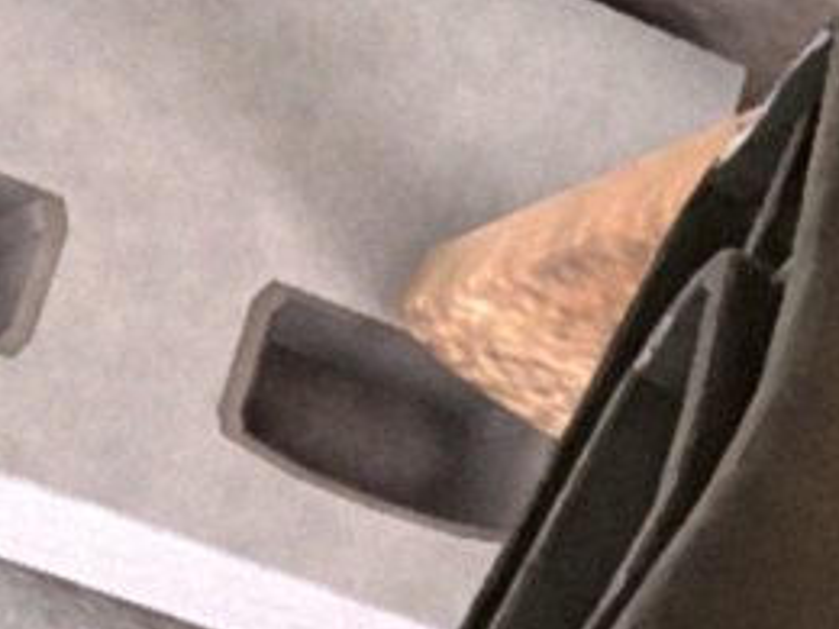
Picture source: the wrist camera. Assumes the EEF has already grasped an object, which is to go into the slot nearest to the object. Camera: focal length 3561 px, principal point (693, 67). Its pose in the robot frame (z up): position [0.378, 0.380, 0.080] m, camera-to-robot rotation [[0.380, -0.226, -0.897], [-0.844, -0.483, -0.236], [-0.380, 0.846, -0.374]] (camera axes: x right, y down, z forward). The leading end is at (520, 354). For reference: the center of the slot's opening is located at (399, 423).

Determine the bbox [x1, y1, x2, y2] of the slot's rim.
[240, 305, 554, 529]

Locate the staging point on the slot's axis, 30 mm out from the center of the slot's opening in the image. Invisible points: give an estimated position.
(647, 371)

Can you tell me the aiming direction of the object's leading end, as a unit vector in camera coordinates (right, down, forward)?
[-0.34, 0.16, 0.93]

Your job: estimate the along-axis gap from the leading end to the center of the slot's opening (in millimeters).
1.6

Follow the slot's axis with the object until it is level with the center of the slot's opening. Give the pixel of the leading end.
(508, 357)

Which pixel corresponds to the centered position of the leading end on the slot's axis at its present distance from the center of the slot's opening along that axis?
(411, 420)

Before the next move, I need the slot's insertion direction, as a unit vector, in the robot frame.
[-0.99, 0.11, 0.00]

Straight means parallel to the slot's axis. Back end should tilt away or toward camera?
away

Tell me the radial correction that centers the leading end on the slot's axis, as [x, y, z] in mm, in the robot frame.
[0.5, 4.3, 6.5]

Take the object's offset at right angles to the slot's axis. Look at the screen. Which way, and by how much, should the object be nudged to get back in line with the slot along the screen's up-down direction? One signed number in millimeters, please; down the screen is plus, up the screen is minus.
+2.3 mm

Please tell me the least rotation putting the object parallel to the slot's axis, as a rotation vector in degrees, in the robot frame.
[1, 5, -7]

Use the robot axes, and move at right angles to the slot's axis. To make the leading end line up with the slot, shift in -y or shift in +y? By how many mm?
4.3 mm +y

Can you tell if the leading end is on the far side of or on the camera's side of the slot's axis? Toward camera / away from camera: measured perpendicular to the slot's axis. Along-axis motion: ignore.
Far side

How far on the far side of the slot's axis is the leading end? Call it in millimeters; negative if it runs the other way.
7.4

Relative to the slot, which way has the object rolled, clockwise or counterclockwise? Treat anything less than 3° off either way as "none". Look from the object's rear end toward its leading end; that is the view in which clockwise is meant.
Clockwise

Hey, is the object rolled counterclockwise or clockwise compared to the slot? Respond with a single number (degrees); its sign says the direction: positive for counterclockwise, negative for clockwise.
-13.6

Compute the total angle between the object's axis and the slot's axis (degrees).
8.6
